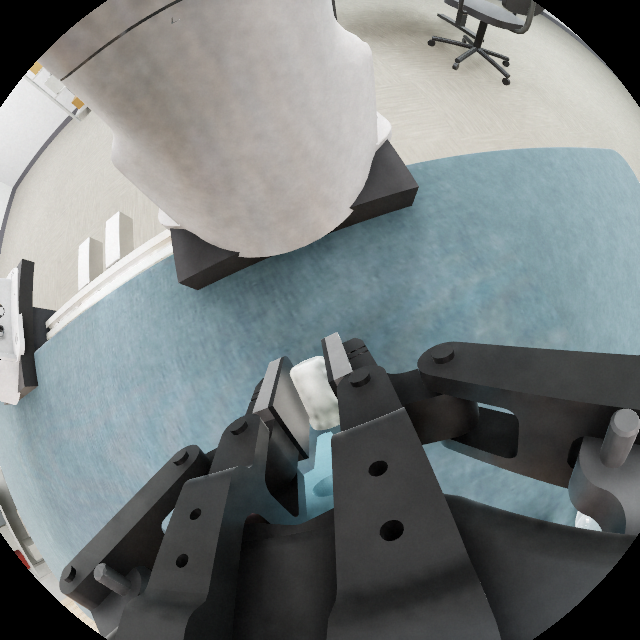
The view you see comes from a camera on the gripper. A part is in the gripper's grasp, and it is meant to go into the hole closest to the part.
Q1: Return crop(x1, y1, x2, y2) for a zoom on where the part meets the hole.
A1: crop(260, 320, 500, 560)
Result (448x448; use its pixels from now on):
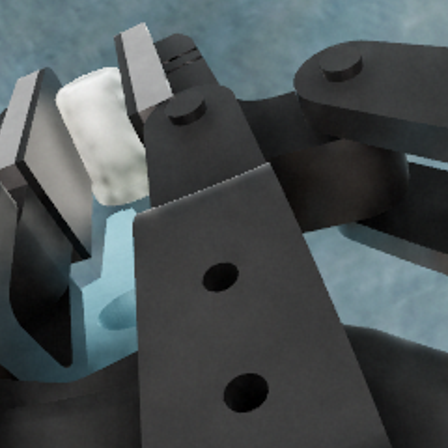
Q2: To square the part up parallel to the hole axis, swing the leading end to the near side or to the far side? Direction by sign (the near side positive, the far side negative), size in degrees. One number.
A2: +10
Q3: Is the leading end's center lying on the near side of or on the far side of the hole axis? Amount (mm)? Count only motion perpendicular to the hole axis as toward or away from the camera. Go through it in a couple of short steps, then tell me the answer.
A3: Leading end at (134, 183), hole at (138, 304)
Gap along the axis ≈ 23.5 mm
Pushed straight in, it lands at (180, 280)
Its miss has a component of 4.5 px to the far side
Scale that way ≈ 1.98 px/mm
Offset = 4.5 / 1.98 = 2.3 mm
So: Far side, 2.3 mm
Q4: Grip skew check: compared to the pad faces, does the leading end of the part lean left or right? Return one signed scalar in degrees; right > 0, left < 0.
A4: -1
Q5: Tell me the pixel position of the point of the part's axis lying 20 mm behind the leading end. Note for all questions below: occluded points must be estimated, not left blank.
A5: (92, 94)
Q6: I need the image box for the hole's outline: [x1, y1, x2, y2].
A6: [97, 281, 179, 330]
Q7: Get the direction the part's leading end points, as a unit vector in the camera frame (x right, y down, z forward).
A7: [0.41, 0.91, 0.04]
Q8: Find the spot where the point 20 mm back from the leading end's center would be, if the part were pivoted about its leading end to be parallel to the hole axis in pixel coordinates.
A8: (94, 91)
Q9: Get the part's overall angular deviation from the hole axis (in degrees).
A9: 11°
